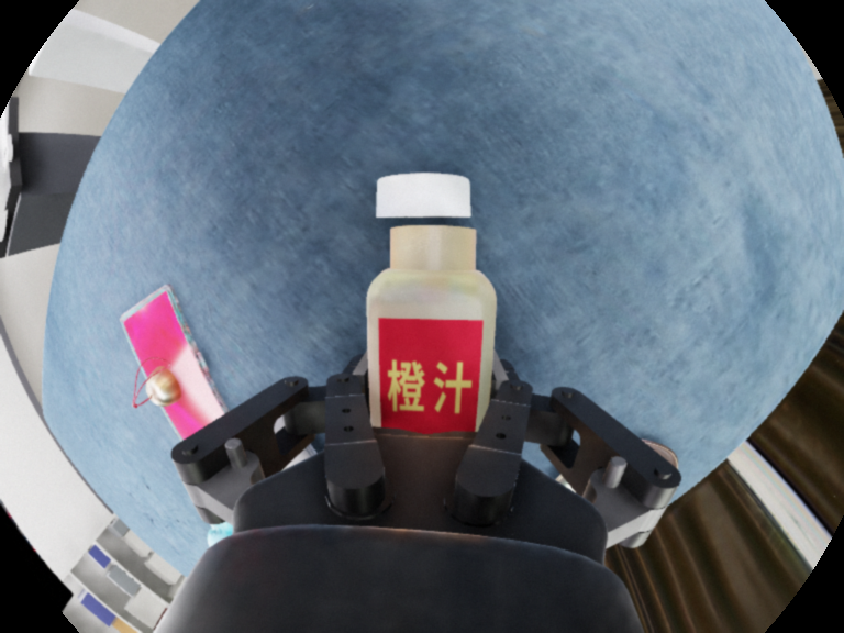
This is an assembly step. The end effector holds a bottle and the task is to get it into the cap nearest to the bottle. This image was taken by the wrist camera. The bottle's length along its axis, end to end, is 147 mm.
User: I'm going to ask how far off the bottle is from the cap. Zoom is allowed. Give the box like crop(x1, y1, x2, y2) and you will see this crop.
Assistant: crop(260, 190, 570, 500)
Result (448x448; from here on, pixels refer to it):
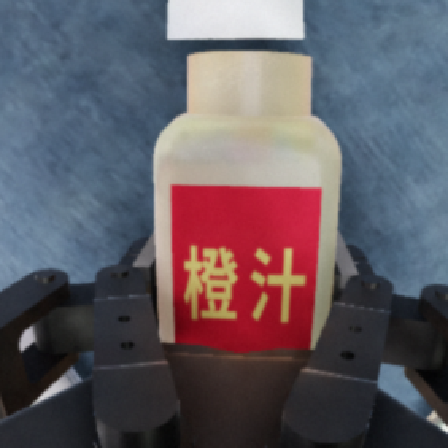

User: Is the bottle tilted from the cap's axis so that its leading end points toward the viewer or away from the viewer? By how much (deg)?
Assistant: 7 degrees away

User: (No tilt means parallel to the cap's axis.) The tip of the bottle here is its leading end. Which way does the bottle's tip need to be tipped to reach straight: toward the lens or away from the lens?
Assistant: Toward the lens, by 7°.

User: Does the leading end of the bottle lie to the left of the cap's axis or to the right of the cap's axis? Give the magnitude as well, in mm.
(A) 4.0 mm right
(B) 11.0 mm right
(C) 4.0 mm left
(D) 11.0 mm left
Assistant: A

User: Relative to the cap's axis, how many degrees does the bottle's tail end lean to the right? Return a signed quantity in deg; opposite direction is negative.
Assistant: -1

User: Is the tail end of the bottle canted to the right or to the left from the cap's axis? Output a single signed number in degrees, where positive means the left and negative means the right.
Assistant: 1

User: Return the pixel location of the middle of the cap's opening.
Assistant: [235, 38]

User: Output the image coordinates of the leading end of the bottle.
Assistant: [249, 56]

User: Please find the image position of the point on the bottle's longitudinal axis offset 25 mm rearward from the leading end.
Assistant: [248, 144]

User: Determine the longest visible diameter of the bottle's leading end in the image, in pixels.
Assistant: 124

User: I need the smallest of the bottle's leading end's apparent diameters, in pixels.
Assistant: 11

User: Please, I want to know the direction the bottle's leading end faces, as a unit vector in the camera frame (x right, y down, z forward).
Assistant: [0.01, -0.98, -0.18]

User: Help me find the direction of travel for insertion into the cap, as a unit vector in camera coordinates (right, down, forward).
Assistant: [-0.01, -0.95, -0.30]

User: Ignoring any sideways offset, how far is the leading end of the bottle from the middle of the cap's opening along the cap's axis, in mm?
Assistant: 5.4 mm

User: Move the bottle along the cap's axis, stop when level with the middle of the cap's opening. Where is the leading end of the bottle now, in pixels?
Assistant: [249, 38]

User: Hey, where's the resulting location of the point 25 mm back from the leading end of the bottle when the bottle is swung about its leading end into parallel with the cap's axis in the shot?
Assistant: [250, 142]
